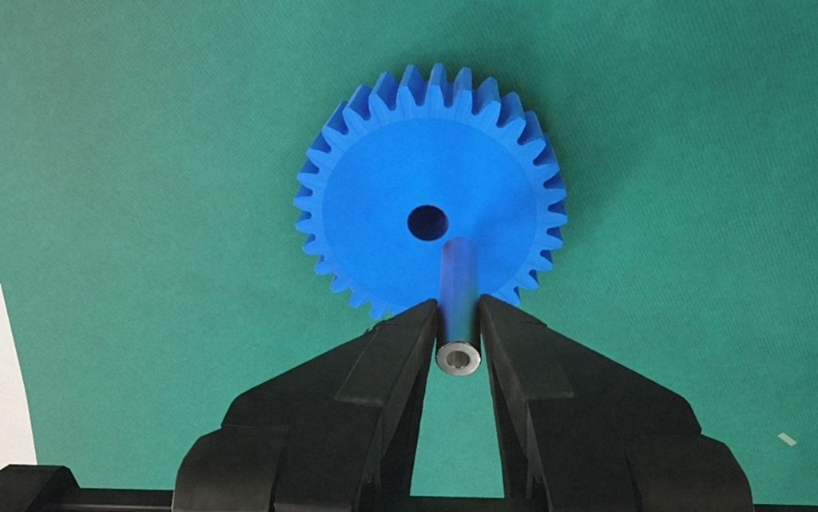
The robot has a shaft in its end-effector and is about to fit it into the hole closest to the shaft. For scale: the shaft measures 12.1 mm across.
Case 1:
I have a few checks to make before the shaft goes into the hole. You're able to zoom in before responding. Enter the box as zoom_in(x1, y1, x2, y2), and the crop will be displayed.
zoom_in(420, 180, 580, 340)
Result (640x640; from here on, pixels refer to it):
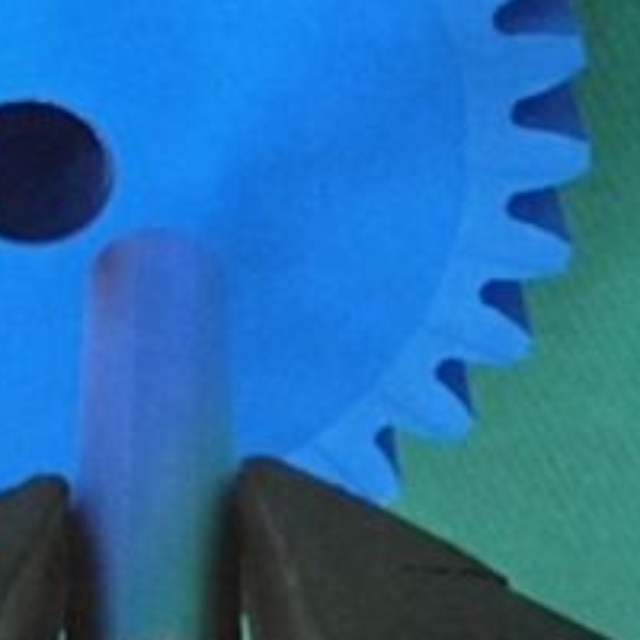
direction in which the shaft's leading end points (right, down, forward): [0.08, -0.53, 0.84]
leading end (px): (157, 286)
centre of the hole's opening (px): (30, 173)

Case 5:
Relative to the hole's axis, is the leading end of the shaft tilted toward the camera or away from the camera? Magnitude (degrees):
toward, 1 degree
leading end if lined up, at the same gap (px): (21, 245)
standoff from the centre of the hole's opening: 13 mm

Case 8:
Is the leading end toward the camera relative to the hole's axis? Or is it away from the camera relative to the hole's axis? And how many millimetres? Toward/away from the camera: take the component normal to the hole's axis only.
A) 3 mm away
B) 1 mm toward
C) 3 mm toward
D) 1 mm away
A

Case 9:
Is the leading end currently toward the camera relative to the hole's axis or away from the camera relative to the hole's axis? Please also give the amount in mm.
away, 3 mm
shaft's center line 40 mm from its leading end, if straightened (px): (151, 576)
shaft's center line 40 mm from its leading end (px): (153, 587)
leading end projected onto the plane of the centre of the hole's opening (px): (159, 213)
